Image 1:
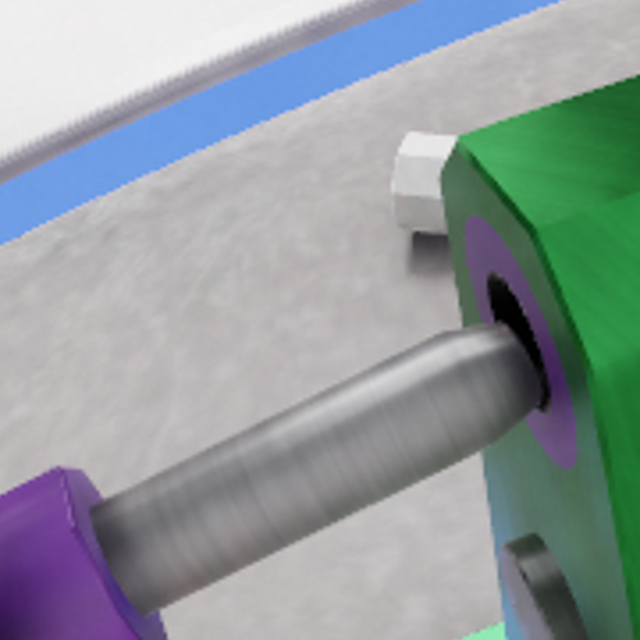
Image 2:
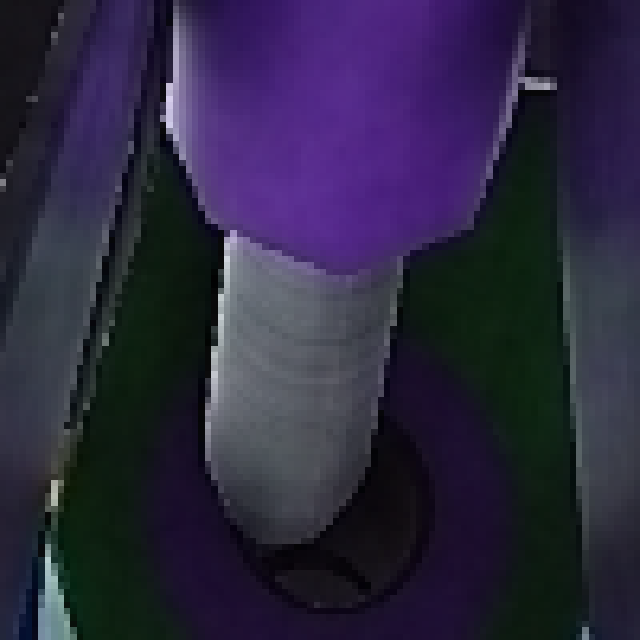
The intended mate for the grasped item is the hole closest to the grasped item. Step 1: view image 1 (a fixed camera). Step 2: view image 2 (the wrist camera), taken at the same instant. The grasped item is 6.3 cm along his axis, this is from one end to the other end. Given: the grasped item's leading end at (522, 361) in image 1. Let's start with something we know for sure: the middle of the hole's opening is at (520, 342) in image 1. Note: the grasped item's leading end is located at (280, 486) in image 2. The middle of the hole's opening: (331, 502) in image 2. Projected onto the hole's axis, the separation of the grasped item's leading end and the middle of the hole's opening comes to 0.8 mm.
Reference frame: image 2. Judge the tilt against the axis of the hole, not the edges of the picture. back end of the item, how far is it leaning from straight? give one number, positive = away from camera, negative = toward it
+4°

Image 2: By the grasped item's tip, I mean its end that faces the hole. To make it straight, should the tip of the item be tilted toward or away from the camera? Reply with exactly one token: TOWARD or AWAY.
AWAY
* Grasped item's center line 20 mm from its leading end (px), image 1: (243, 499)
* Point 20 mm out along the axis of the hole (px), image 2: (368, 292)
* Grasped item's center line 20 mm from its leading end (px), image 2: (317, 242)
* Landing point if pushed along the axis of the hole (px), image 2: (279, 494)
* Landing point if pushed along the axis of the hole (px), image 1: (534, 356)
